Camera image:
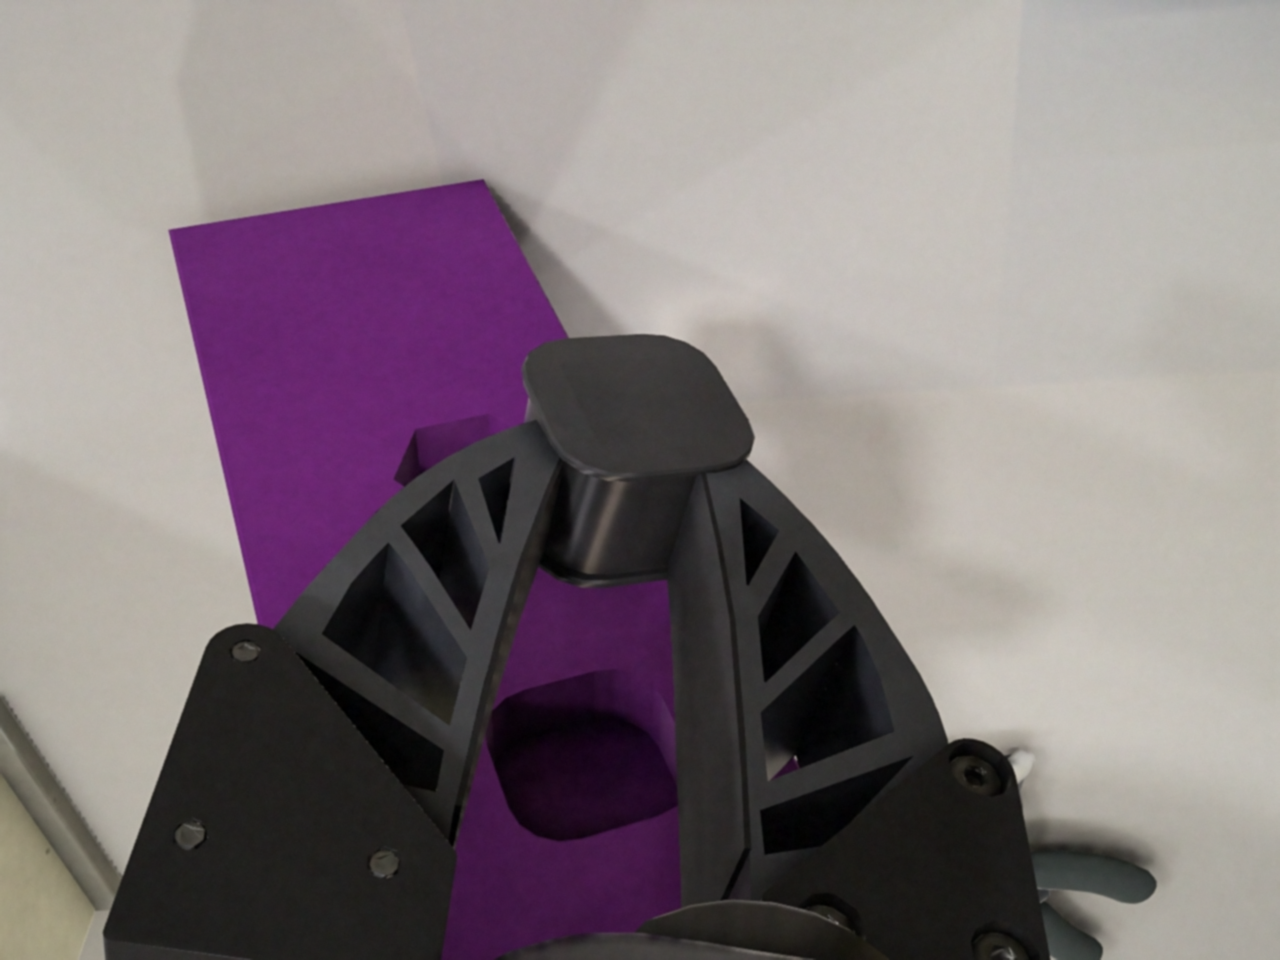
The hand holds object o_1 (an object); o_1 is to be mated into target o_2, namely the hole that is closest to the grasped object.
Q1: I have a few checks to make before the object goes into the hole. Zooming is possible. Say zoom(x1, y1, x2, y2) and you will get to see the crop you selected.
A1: zoom(230, 150, 1020, 940)
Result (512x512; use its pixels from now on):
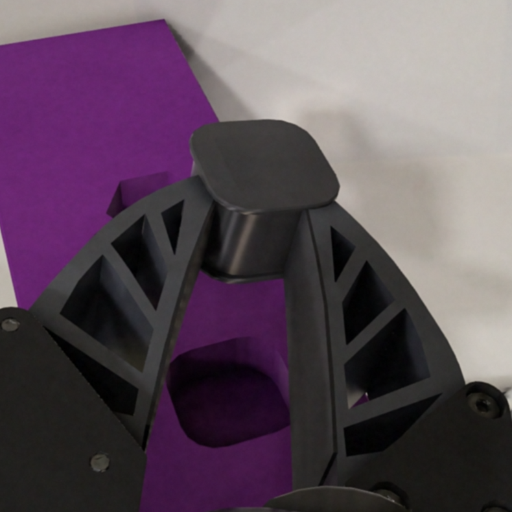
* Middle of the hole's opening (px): (232,389)
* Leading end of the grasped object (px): (245,238)
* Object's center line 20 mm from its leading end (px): (263,165)
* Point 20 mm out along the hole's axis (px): (232,332)
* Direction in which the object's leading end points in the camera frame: [-0.20, 0.73, 0.65]
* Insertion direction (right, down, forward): [-0.03, 0.73, 0.68]

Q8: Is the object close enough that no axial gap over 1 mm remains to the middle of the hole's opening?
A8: No
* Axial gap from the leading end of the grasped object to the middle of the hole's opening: 35.6 mm
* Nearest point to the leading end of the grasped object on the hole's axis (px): (233,282)
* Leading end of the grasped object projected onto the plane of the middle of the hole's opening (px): (242,345)

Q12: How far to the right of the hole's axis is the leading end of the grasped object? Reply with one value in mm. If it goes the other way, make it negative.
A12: 2.2

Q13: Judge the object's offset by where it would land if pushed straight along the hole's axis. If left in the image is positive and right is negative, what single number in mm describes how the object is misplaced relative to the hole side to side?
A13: -2.2 mm

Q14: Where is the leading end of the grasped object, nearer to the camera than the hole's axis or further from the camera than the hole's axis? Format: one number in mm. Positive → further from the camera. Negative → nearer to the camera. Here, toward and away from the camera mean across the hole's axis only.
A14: 12.5

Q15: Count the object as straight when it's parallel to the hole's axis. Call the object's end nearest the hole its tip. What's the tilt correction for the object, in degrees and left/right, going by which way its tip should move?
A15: 10° right

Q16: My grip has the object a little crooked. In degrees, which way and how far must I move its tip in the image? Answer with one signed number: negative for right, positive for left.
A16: -10°
